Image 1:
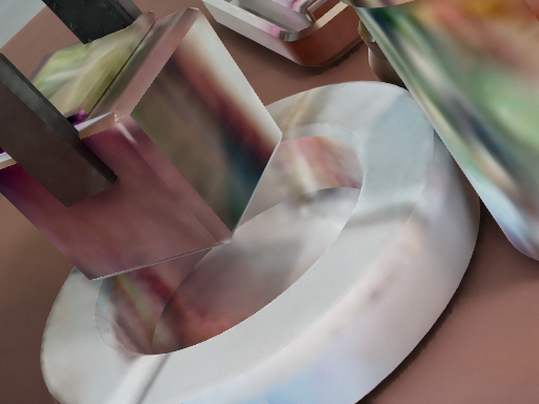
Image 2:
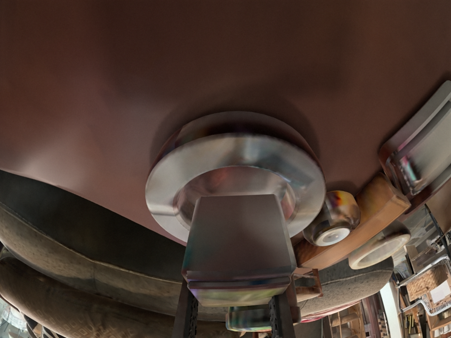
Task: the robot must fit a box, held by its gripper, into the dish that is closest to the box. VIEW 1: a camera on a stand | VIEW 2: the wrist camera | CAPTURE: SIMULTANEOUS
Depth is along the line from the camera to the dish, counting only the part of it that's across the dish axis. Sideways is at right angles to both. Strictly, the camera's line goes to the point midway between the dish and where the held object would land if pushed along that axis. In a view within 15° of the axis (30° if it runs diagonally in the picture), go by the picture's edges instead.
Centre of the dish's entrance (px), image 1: (227, 234)
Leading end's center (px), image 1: (189, 215)
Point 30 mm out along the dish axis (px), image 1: (176, 170)
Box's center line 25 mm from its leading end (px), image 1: (146, 160)
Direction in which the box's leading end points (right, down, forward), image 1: [0.55, 0.72, 0.42]
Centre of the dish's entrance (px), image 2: (236, 214)
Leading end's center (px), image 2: (236, 220)
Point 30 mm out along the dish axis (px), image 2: (237, 245)
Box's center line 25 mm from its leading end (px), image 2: (238, 248)
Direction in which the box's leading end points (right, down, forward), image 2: [-0.01, -0.64, 0.77]
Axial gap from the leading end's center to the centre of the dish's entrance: 12 mm
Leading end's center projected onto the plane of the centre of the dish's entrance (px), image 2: (236, 208)
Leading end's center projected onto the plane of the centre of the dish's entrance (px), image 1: (209, 239)
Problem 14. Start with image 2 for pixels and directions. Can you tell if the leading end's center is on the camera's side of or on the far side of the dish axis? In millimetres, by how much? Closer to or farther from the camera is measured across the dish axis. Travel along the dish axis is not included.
Camera's side, 8 mm
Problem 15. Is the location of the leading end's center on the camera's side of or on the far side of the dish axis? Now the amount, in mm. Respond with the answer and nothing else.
Camera's side, 8 mm
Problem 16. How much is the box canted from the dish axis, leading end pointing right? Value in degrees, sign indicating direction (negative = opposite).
-1
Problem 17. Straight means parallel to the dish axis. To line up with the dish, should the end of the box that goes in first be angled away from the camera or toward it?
toward
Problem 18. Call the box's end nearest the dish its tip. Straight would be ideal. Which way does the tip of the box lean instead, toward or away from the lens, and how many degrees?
Away from the lens, 2°
